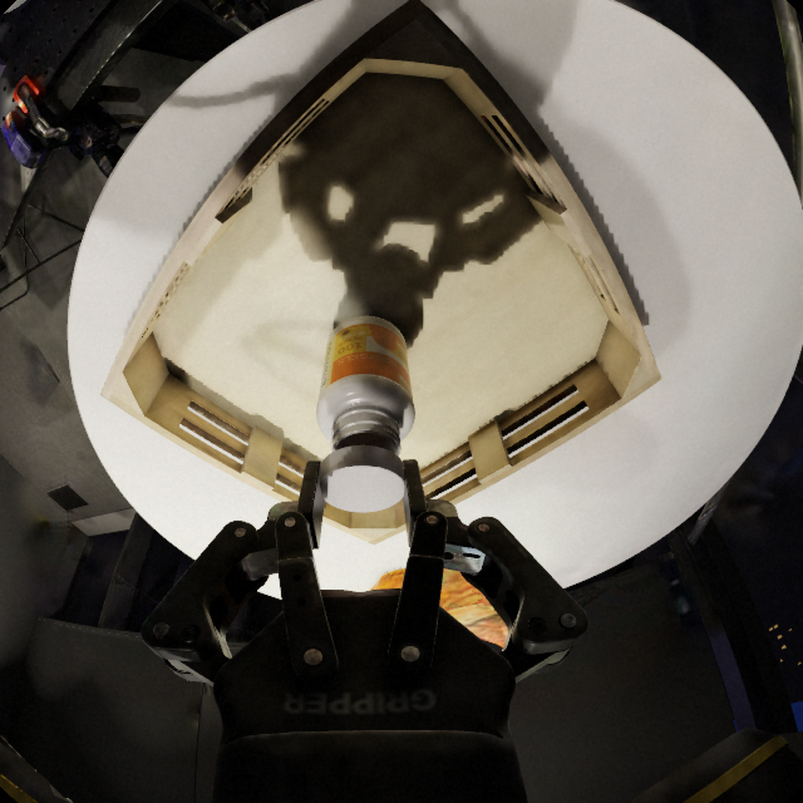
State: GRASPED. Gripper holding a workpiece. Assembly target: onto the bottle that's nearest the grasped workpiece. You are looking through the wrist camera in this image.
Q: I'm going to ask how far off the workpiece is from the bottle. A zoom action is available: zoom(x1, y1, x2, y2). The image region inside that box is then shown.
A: zoom(260, 390, 400, 530)
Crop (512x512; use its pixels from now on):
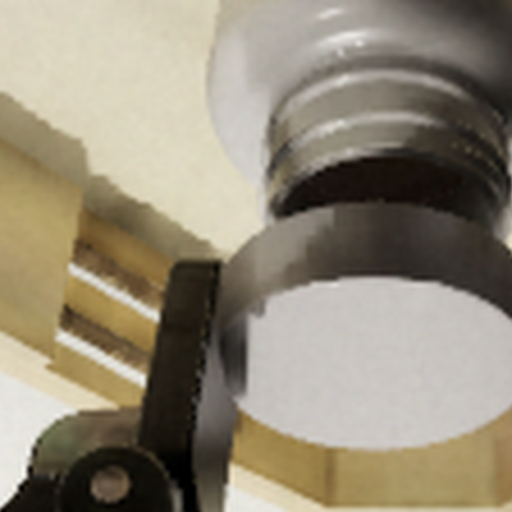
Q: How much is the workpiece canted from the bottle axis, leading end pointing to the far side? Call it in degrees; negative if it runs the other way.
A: -3
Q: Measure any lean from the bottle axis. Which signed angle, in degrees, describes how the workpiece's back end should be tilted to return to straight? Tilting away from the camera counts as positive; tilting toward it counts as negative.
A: -3°
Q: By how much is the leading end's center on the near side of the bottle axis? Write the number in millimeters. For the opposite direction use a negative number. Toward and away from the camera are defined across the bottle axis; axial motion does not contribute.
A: 8
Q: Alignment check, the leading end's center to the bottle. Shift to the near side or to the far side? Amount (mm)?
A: far side, 8 mm
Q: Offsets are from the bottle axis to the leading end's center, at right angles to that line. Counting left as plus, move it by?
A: -2 mm
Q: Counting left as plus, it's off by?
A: 2 mm
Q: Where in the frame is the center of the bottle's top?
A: [385, 233]
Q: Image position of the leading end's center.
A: [374, 300]
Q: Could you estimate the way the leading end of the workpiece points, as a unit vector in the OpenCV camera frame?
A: [-0.07, -0.70, 0.71]
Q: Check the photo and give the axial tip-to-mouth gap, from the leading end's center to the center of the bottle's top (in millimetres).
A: 18 mm
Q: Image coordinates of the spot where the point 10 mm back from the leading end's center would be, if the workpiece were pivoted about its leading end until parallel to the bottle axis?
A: [373, 363]
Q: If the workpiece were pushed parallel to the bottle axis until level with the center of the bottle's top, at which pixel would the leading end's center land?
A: [374, 195]
